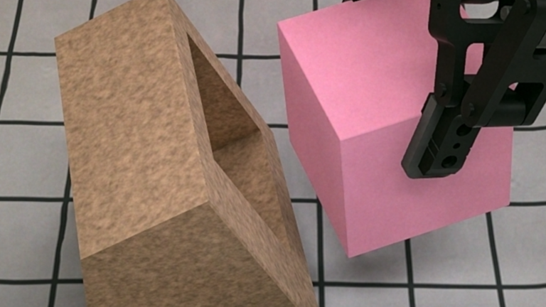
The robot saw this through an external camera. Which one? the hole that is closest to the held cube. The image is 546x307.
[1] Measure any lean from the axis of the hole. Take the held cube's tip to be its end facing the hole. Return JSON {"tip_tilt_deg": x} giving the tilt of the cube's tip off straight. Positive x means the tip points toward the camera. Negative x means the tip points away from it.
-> {"tip_tilt_deg": 21.1}
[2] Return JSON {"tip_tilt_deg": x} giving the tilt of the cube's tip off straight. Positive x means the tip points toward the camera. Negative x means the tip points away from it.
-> {"tip_tilt_deg": 21.1}
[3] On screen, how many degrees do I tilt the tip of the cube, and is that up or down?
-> 7.4°, down
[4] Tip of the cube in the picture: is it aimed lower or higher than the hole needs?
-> higher
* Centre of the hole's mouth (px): [239, 143]
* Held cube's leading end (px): [312, 140]
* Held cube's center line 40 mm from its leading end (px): [405, 111]
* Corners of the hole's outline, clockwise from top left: [186, 30], [260, 130], [292, 256], [213, 159]
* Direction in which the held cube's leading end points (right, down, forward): [-0.94, 0.29, -0.18]
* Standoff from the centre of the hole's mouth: 27.5 mm
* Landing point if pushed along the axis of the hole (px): [250, 169]
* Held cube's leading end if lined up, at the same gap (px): [300, 115]
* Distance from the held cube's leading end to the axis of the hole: 11.2 mm
